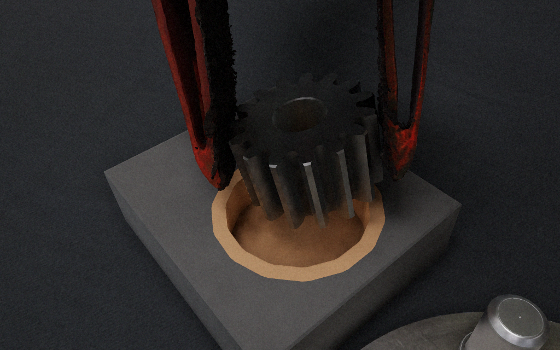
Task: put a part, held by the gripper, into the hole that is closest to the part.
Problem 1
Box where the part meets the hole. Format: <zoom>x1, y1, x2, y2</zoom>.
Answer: <zoom>190, 10, 530, 350</zoom>
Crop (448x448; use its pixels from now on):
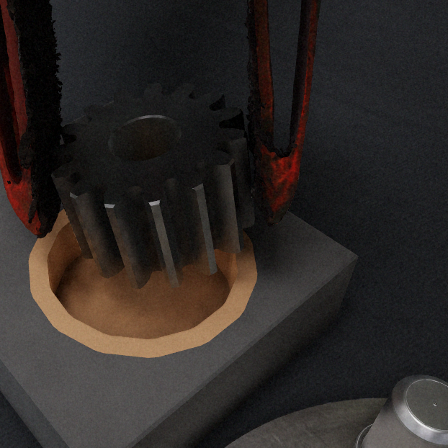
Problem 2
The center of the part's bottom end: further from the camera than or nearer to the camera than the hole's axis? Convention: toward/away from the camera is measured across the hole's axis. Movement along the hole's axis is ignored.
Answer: Further
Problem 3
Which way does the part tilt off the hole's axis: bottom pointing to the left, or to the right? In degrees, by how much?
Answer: Right, 10°
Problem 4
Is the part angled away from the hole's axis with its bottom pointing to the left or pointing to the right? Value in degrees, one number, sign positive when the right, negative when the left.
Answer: 10
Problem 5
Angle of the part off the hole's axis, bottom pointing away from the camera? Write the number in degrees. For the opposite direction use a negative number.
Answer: -1
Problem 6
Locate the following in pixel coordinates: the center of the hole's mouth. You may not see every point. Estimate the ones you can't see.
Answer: (141, 258)
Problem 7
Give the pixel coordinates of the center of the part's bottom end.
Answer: (164, 220)
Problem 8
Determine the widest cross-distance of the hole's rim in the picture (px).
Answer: 190 px
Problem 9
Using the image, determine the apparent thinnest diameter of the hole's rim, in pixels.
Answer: 143 px
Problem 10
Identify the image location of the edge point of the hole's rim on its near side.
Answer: (140, 339)
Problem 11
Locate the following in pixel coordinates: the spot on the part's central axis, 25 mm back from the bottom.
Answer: (144, 137)
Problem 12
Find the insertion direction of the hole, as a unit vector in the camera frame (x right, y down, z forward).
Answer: [0.05, 0.71, 0.70]
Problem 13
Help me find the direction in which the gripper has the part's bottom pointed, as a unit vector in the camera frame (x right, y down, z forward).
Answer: [0.22, 0.71, 0.67]
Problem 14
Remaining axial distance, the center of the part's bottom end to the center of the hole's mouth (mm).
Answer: 10.1 mm
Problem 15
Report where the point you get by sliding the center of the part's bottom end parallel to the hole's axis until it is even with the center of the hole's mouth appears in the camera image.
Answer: (163, 249)
